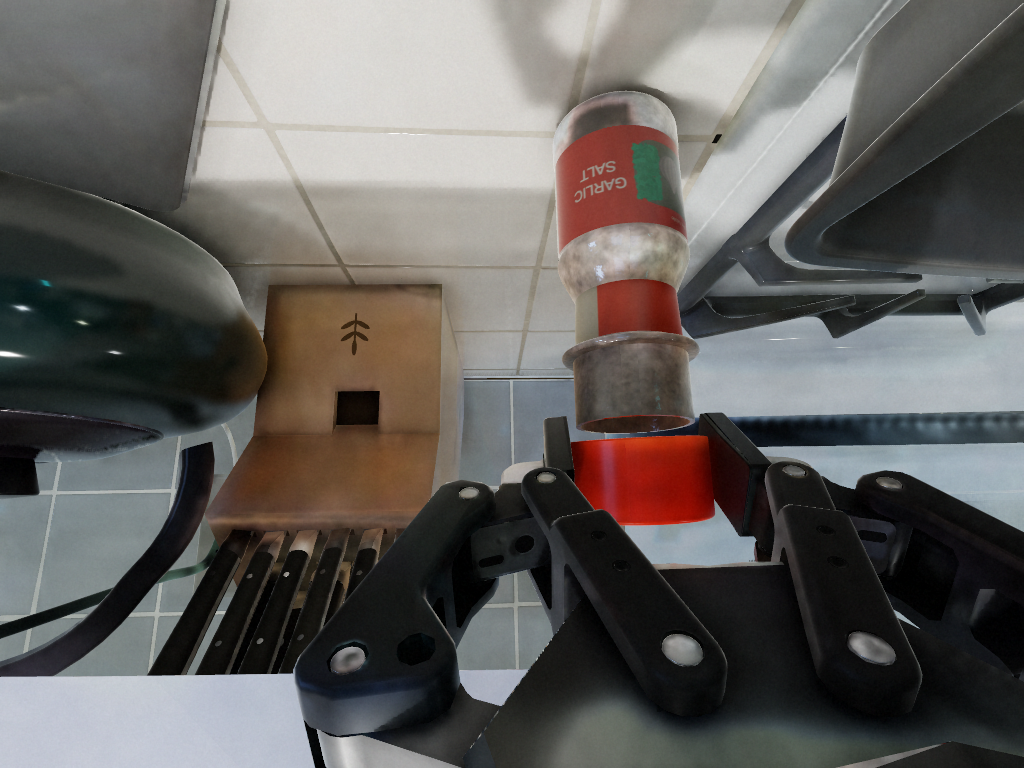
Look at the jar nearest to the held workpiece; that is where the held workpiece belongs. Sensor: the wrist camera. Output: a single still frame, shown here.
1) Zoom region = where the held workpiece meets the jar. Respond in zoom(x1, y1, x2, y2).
zoom(530, 370, 770, 610)
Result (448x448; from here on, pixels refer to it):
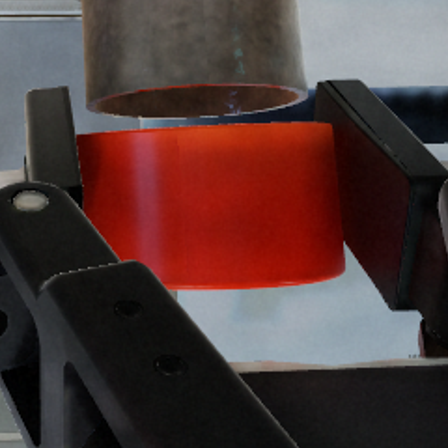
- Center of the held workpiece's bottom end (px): (196, 130)
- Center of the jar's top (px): (194, 103)
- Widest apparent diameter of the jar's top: 222 px
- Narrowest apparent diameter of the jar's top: 33 px
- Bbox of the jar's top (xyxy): [85, 83, 307, 118]
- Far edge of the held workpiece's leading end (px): (196, 134)
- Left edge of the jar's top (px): (85, 108)
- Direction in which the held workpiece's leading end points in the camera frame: [-0.04, -0.99, 0.15]
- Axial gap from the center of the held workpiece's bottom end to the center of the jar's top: 5.5 mm
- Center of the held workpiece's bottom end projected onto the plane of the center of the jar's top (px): (194, 97)
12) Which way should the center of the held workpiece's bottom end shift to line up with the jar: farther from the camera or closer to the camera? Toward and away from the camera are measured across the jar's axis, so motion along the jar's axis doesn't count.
Farther
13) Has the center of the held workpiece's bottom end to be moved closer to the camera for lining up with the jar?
No
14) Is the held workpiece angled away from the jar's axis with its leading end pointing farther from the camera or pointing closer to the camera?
Closer
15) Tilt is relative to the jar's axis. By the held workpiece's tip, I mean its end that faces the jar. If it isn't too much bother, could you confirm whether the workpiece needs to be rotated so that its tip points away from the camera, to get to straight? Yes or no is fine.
Yes
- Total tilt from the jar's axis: 5°
